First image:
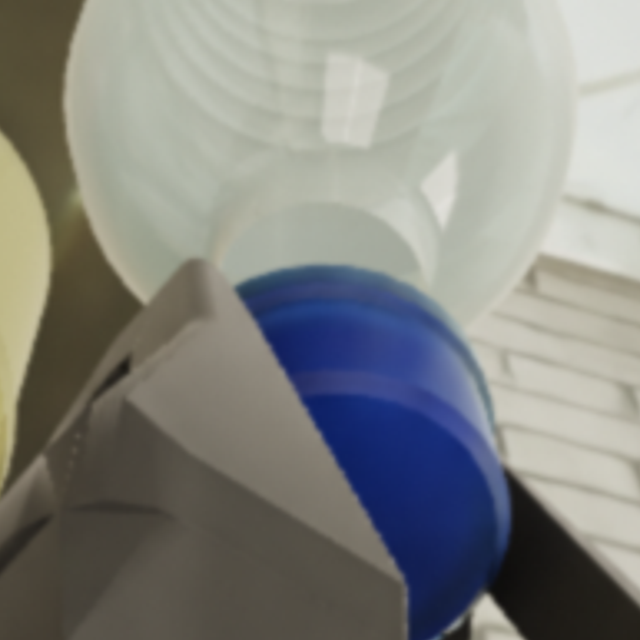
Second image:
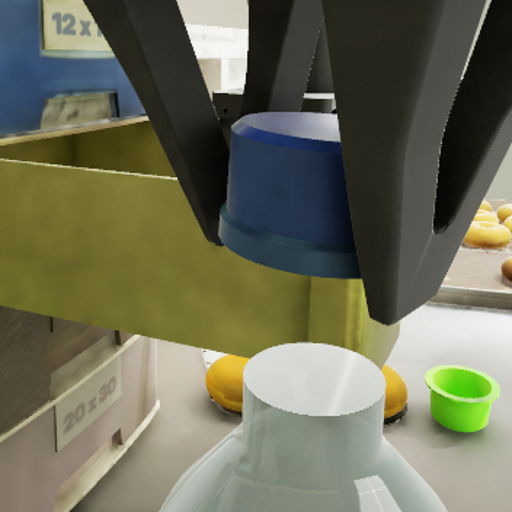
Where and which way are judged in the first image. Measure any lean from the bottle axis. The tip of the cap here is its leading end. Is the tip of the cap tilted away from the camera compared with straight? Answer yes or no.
no
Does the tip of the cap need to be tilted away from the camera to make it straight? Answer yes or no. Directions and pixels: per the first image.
yes
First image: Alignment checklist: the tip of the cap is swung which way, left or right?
left
